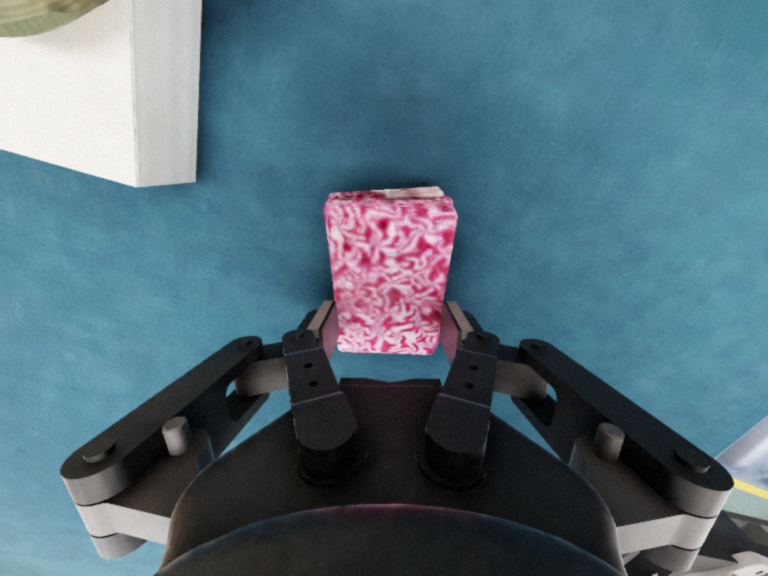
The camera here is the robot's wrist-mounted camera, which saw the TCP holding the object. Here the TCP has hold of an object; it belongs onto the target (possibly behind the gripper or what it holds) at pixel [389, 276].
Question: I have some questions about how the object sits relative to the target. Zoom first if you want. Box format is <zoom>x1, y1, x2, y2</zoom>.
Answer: <zoom>240, 150, 500, 410</zoom>
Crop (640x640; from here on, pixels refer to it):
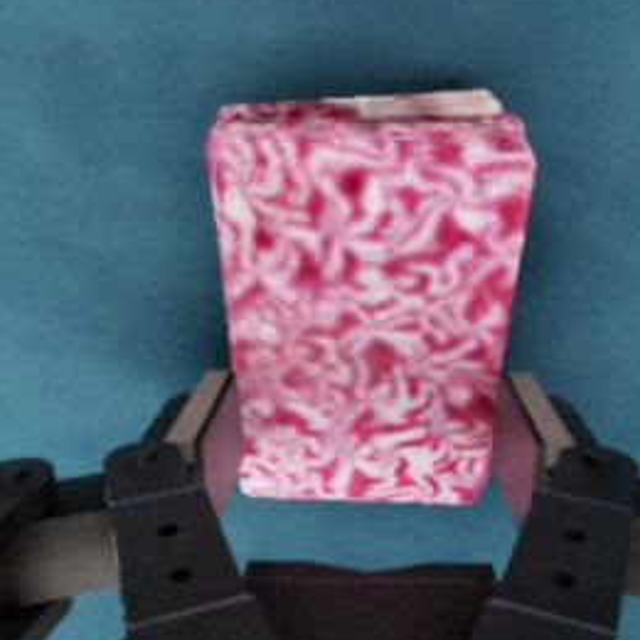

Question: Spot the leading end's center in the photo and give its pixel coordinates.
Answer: [368, 327]

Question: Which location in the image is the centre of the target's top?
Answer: [368, 311]

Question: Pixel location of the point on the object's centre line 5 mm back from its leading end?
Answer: [368, 339]

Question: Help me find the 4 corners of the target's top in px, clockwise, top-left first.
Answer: [217, 112], [510, 102], [490, 471], [256, 478]

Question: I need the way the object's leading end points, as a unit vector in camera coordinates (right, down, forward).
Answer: [0.01, -0.53, 0.85]

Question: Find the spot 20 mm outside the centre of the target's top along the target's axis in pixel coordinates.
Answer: [370, 348]

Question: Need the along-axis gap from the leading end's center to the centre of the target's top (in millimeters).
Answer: 8 mm

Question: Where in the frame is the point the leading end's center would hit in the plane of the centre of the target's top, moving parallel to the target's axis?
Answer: [367, 313]

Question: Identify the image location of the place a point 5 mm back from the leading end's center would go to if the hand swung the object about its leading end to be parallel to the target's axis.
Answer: [369, 336]

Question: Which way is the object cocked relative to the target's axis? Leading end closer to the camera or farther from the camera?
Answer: Closer

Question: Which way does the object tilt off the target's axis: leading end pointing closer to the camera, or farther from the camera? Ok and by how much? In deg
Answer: Closer, 9°

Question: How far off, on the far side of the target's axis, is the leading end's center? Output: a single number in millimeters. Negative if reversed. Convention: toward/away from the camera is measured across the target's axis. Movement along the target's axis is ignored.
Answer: 0

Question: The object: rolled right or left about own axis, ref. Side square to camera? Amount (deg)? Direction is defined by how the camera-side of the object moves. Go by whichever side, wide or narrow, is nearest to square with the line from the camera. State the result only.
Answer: Left, 1°

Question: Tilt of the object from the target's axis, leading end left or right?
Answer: Right

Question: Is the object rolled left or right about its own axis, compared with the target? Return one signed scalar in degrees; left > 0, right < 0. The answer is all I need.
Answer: 0

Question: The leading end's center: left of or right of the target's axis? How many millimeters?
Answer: 0 mm

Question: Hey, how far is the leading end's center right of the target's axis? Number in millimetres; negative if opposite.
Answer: 0
